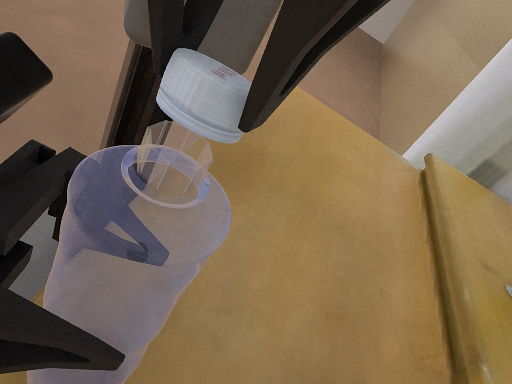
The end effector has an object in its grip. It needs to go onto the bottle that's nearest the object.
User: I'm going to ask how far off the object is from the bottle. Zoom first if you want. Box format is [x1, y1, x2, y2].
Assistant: [120, 40, 330, 250]
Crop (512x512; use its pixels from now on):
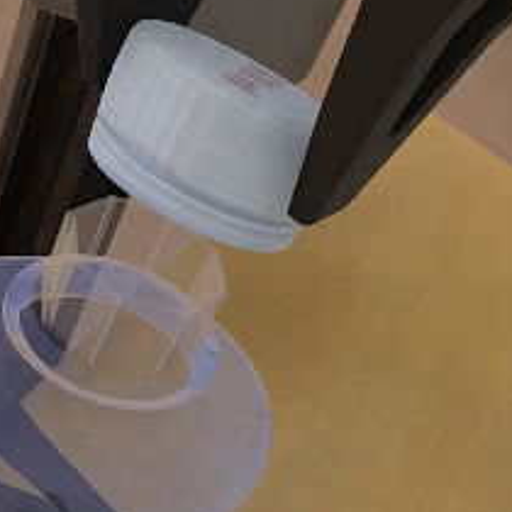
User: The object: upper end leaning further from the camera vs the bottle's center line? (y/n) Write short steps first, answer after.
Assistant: If it were straight, the object would be seen about 59° from end-on
It's seen about 73° from end-on
Its upper end leans 73 - 59 = 14° further from the camera, so its bottom points nearer to the camera
So: Yes
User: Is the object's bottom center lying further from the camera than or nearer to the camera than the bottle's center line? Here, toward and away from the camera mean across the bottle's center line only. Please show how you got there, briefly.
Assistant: Bottom at (192, 192), bottle at (149, 252)
Gap along the axis ≈ 16.2 mm
Pushed straight on, it lands at (154, 273)
Its miss has a component of 16.0 px nearer to the camera
Scale that way ≈ 3.74 px/mm
Offset = 16.0 / 3.74 = 4.3 mm
So: Nearer
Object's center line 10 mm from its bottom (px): (222, 131)
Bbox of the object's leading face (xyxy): [86, 134, 289, 254]
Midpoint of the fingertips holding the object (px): (214, 149)
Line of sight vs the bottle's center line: 54°
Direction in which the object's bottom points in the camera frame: [-0.49, 0.79, 0.38]
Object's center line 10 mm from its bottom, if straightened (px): (218, 136)
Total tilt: 14°
